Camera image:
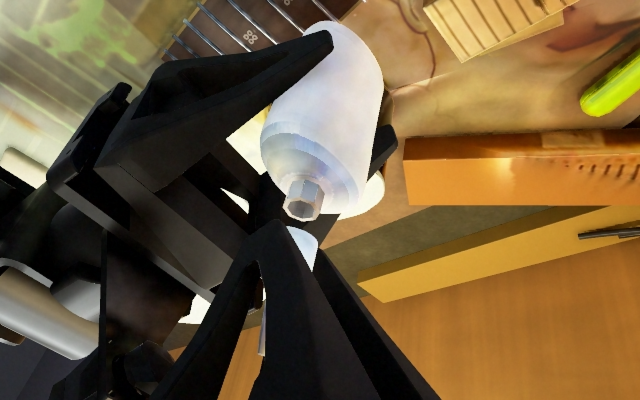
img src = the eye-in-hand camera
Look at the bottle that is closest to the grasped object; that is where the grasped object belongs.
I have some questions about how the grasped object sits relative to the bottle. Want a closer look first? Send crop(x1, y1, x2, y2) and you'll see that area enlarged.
crop(160, 170, 390, 400)
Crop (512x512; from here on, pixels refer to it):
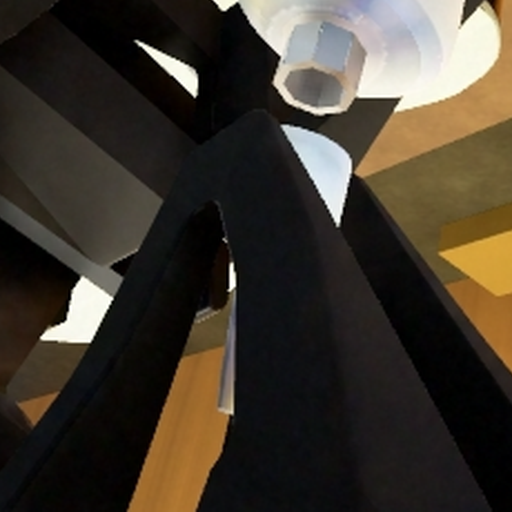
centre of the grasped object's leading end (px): (294, 155)
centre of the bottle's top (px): (314, 88)
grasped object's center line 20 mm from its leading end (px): (258, 291)
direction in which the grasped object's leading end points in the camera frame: [0.20, -0.82, 0.53]
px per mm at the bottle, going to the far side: 4.1
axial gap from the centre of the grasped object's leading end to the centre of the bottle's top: 11.6 mm
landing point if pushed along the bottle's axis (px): (313, 91)
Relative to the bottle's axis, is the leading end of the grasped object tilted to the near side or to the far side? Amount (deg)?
7 degrees to the near side
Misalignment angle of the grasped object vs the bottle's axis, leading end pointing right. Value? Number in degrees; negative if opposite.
-2
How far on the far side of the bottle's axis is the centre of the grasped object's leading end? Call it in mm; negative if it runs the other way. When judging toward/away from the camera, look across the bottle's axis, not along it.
0.6
